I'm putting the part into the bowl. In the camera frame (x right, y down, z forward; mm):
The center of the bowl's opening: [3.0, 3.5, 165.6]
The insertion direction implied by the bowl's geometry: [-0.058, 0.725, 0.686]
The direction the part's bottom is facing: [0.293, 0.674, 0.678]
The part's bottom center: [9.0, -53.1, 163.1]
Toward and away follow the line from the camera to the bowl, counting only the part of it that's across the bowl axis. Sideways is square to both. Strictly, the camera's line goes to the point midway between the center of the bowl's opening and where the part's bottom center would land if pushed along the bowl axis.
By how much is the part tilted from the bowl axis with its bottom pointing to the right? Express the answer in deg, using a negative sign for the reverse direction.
20

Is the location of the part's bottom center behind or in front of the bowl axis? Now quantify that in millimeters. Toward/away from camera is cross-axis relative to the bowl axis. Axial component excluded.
Behind, 37.3 mm

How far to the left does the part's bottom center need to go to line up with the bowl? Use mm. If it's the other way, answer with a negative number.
0.4

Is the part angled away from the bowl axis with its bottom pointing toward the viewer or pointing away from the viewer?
Away
